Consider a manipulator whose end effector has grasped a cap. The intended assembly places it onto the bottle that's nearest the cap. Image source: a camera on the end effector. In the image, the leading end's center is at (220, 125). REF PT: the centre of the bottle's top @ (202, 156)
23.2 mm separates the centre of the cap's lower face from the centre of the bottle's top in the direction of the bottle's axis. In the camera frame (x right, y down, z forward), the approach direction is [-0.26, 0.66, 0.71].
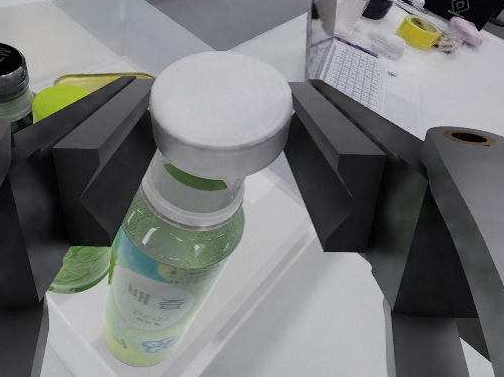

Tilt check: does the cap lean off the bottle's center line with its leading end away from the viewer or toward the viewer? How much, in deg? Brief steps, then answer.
Leading end at (220, 125)
10 mm back along its center line: (221, 100)
If it were straight, that would be at (230, 99)
The difference has a component of 3.3 px toward the viewer
At about 2.06 px/mm, that's 3.3 / 2.06 = 1.6 mm
Its rear end leans asin(1.6 / 10) = 9° that way, so its leading end points away from the viewer
Answer: 9° away
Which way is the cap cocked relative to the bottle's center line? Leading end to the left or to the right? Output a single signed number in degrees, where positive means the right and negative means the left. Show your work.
Leading end at (220, 125)
10 mm back along its center line: (221, 100)
If it were straight, that would be at (230, 99)
The difference has a component of 7.8 px to the left
At about 3.56 px/mm, that's 7.8 / 3.56 = 2.2 mm
Its rear end leans asin(2.2 / 10) = 13° that way, so its leading end points to the right
Answer: 13
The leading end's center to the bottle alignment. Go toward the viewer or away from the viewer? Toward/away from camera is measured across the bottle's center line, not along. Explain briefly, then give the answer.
Leading end at (220, 125), bottle at (202, 156)
Gap along the axis ≈ 23.2 mm
Pushed straight on, it lands at (202, 174)
Its miss has a component of 17.0 px toward the viewer
Scale that way ≈ 2.01 px/mm
Offset = 17.0 / 2.01 = 8.5 mm
Answer: away
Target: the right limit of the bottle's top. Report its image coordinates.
(248, 172)
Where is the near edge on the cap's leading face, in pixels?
(204, 178)
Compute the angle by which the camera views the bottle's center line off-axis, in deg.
46
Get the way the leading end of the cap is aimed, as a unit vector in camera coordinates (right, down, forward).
[-0.01, 0.60, 0.80]
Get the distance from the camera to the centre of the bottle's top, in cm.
13.2 cm
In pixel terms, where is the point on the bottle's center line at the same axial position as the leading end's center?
(220, 107)
